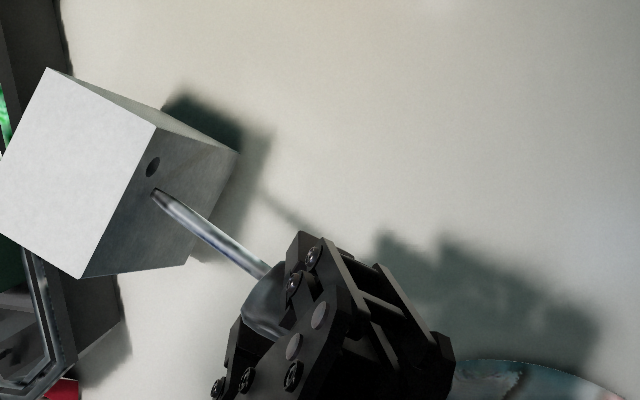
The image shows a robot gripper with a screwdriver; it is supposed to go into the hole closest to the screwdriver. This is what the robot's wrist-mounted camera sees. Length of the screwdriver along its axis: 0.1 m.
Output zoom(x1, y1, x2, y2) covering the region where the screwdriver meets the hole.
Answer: zoom(90, 110, 250, 270)
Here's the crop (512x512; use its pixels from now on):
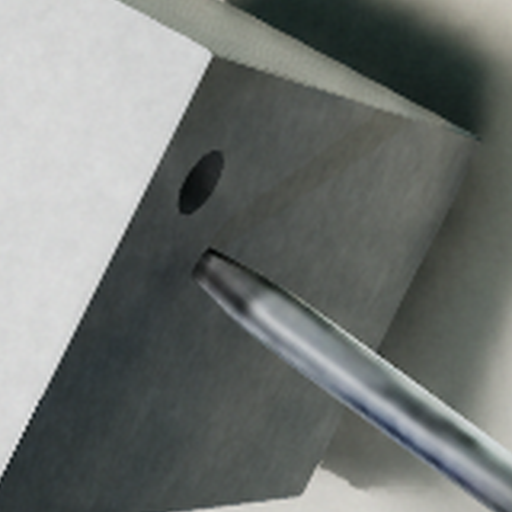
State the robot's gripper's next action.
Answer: Swing the screwdriver's back end 8° up in the image and 6° closer to the camera, pivoting on its leading end. Move the screwdriver 6.1 mm up in the image and 6.1 mm closer to the camera. Then guide it straight in.
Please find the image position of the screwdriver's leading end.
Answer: (200, 261)
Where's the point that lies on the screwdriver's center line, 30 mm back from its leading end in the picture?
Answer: (464, 466)
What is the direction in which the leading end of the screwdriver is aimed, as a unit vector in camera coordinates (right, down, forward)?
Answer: [-0.79, -0.60, 0.09]
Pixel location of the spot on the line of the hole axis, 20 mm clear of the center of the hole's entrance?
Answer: (394, 289)
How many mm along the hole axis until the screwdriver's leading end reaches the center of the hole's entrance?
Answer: 1.1 mm
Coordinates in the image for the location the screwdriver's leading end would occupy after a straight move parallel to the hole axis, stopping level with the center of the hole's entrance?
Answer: (190, 256)
